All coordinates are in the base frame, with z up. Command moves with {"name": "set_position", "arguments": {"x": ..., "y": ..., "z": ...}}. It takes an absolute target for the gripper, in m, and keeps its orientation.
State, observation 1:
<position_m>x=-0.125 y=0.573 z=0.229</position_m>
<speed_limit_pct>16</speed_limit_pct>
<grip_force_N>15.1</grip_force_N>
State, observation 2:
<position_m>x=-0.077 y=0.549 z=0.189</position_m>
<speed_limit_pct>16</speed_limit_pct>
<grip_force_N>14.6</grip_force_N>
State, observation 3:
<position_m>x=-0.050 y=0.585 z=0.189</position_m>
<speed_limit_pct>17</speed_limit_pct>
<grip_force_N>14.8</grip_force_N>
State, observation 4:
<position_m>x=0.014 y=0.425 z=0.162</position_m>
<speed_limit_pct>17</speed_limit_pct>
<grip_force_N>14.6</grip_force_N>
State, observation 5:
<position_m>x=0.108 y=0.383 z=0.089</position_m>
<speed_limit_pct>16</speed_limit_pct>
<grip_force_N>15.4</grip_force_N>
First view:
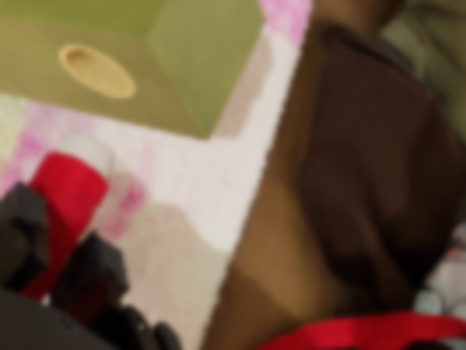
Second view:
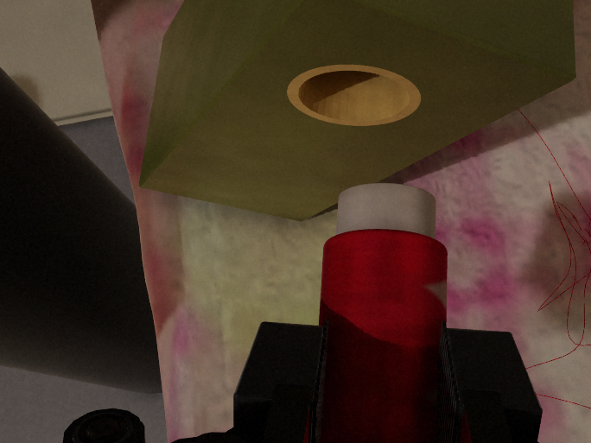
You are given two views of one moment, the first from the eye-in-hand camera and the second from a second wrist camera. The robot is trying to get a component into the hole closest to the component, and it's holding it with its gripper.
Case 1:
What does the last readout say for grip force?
15.4 N

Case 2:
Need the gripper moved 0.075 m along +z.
{"name": "set_position", "arguments": {"x": 0.108, "y": 0.383, "z": 0.164}}

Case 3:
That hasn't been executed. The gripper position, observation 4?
x=0.014 y=0.425 z=0.162
